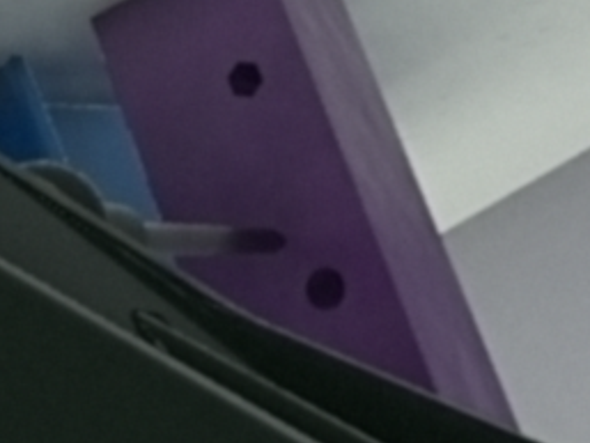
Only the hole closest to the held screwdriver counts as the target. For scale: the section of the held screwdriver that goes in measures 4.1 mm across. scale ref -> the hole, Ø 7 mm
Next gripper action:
Swing the held screwdriver's back end 4° farther from the camera, pivoting on its leading end. Shift the held screwdriver 8.1 mm down in the image and 6.1 mm closer to the camera. Then push it straight in.
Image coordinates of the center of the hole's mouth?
[325, 288]
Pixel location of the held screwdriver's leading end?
[282, 241]
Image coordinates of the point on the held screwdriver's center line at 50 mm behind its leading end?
[163, 239]
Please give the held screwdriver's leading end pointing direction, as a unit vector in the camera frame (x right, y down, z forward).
[0.26, 0.19, 0.95]
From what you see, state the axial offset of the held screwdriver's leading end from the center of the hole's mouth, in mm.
2.3 mm
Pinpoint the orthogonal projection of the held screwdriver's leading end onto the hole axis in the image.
[320, 289]
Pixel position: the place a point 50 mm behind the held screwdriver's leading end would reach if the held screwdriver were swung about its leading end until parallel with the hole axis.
[137, 246]
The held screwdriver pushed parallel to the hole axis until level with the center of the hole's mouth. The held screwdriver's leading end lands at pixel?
[287, 241]
